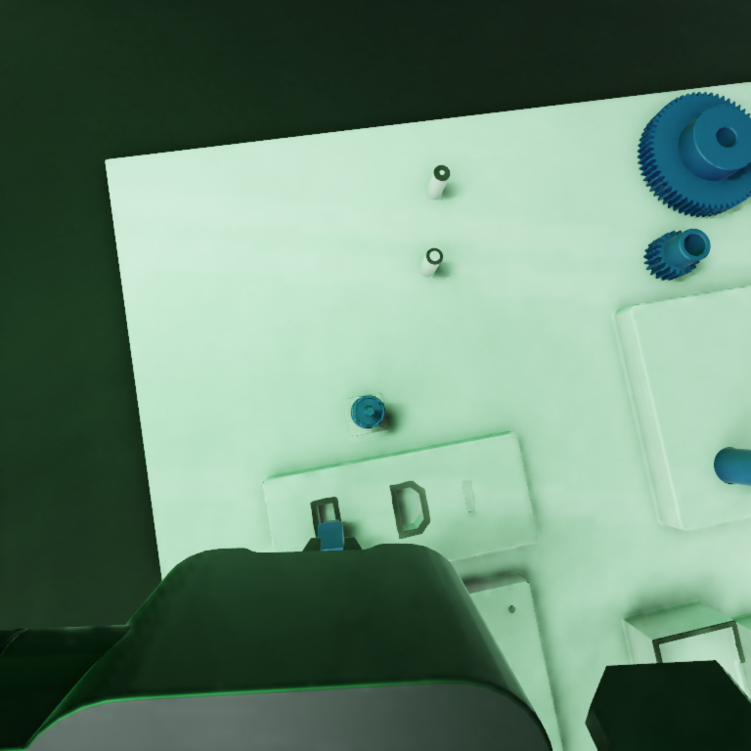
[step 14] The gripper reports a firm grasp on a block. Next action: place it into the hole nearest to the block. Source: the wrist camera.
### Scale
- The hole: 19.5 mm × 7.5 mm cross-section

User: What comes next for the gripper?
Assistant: Turn the block 3° anticlockwise, as seen from its tail end. Move the block 2.6 mm to the left and 4.8 mm toward the top of the picture. Then slide it straight in.
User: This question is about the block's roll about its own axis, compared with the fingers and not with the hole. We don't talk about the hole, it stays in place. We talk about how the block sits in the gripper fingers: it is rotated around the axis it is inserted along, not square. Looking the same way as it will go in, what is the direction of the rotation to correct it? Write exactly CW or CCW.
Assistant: CW
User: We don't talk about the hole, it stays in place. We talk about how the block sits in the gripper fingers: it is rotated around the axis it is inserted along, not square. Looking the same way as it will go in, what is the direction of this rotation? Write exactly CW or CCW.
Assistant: CCW
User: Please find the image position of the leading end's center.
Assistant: [333, 542]
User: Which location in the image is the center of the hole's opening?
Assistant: [328, 526]
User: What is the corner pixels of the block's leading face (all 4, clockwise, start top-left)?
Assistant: [323, 521], [339, 519], [344, 563], [328, 565]
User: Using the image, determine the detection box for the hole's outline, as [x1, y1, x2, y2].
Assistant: [315, 502, 340, 551]
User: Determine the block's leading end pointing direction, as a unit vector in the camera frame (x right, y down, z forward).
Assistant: [-0.06, 0.08, 0.99]
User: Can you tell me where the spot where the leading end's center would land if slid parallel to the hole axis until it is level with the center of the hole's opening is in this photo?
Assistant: [334, 537]
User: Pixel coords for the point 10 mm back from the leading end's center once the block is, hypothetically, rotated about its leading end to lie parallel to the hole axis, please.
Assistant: [333, 549]
